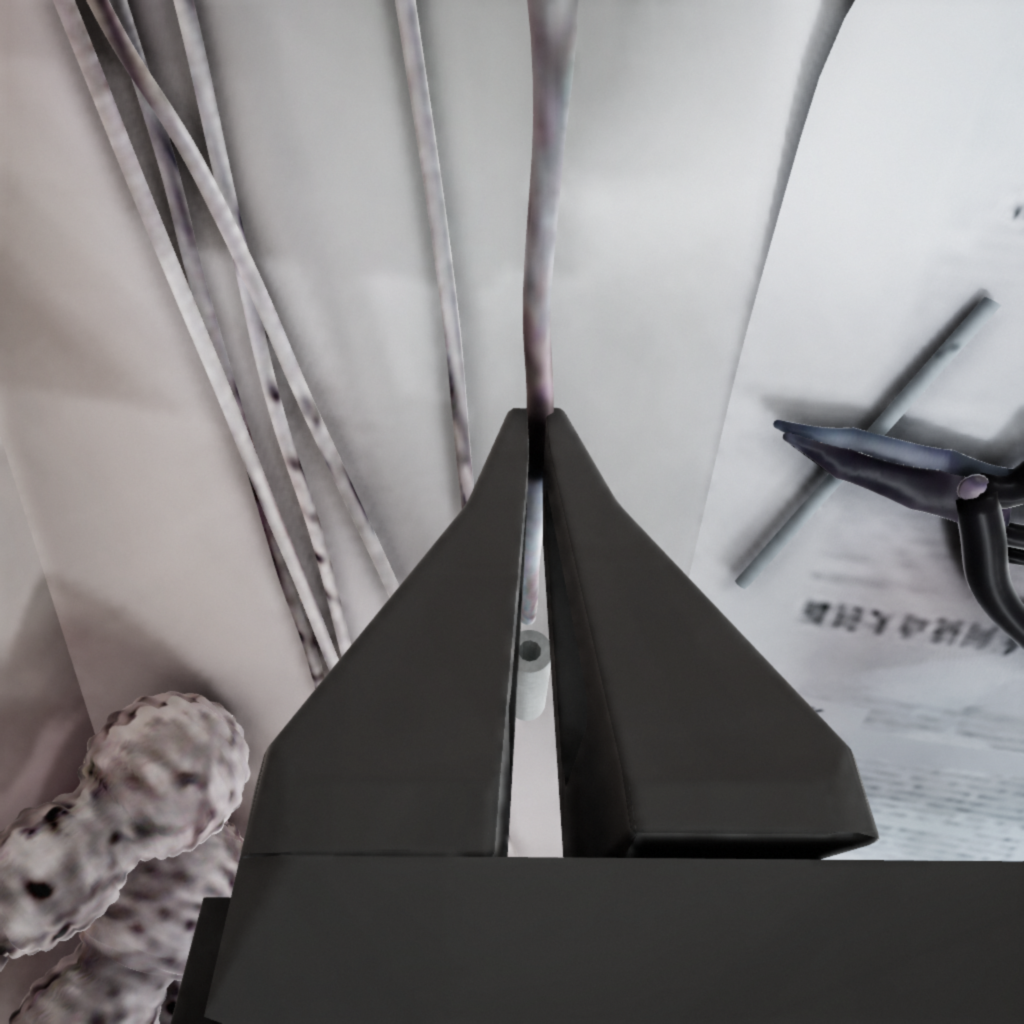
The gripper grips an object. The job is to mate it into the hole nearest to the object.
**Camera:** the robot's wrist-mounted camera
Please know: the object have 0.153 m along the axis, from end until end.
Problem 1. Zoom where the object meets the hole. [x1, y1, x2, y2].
[480, 570, 610, 700]
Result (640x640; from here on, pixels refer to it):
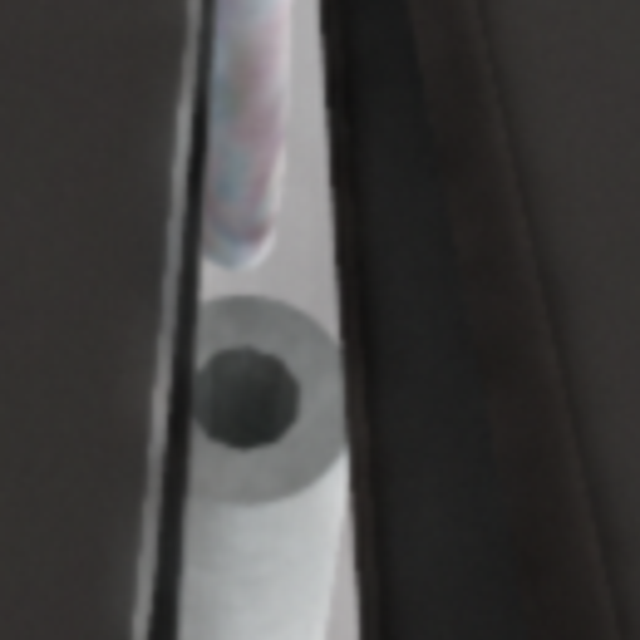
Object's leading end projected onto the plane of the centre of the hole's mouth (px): (233, 250)

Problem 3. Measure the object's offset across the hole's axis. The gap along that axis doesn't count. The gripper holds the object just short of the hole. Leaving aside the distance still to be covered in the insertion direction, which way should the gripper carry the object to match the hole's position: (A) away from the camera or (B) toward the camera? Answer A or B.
B
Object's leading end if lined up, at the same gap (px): (245, 383)
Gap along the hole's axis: 2.1 mm
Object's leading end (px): (234, 235)
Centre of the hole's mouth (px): (245, 397)
